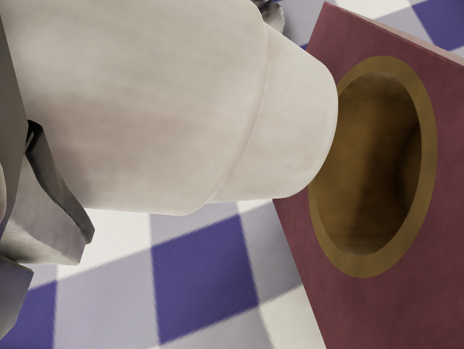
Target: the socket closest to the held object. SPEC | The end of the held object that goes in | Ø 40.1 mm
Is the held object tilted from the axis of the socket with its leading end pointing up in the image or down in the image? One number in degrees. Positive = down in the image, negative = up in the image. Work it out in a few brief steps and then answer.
Leading end at (301, 128)
30 mm back along its center line: (154, 85)
If it were straight, that would be at (149, 96)
The difference has a component of 10.4 px up in the image
At about 5.85 px/mm, that's 10.4 / 5.85 = 1.8 mm
Its rear end leans asin(1.8 / 30) = 3° that way, so its leading end points down in the image
=> 3

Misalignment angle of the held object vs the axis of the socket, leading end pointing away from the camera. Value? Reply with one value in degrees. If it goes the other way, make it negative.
6

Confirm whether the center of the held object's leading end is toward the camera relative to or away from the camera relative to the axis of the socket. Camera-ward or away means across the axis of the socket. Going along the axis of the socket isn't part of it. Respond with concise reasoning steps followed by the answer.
Leading end at (301, 128), socket at (358, 157)
Gap along the axis ≈ 16.4 mm
Pushed straight in, it lands at (364, 141)
Its miss has a component of 3.2 px toward the camera
Scale that way ≈ 2.46 px/mm
Offset = 3.2 / 2.46 = 1.3 mm
=> Toward

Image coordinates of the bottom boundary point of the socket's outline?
(341, 250)

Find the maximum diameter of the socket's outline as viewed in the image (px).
186 px

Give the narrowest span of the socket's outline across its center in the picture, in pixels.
104 px

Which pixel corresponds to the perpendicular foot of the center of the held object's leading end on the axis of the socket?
(294, 146)
